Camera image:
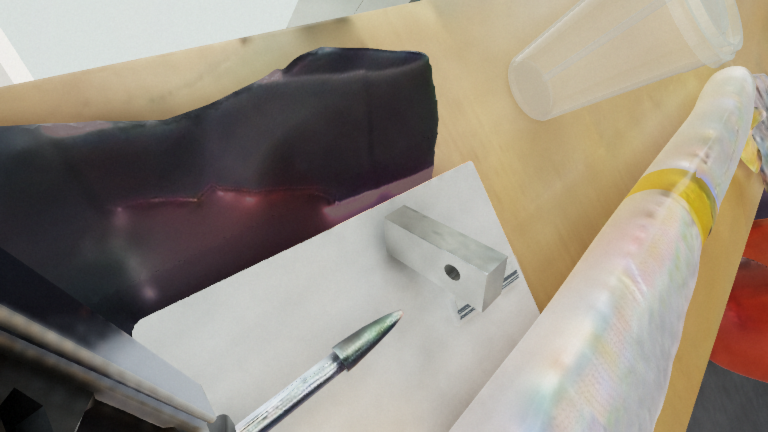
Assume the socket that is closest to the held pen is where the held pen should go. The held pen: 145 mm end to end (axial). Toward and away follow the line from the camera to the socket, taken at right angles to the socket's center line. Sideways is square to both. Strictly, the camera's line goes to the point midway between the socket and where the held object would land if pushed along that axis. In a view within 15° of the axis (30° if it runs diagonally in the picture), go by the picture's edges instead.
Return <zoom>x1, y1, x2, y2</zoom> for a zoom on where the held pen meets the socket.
<zoom>320, 200, 490, 370</zoom>
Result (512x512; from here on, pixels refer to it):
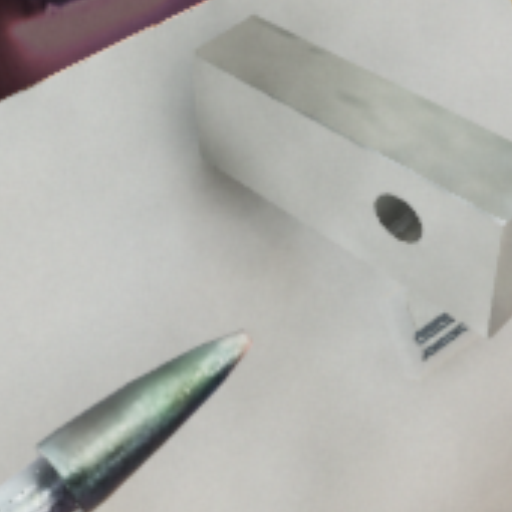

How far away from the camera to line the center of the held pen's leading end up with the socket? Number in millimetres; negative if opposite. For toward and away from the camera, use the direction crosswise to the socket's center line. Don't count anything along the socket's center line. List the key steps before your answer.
Leading end at (247, 336), socket at (398, 218)
Gap along the axis ≈ 29.9 mm
Pushed straight in, it lands at (391, 215)
Its miss has a component of 3.1 px away from the camera
Scale that way ≈ 4.14 px/mm
Offset = 3.1 / 4.14 = 0.7 mm
=> -0.7

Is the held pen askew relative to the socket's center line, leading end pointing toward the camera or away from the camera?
toward

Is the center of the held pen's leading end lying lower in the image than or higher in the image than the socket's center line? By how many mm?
0.9 mm higher

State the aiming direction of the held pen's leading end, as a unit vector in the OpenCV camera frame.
[0.77, -0.48, 0.42]

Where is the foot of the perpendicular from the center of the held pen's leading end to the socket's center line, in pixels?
(253, 340)
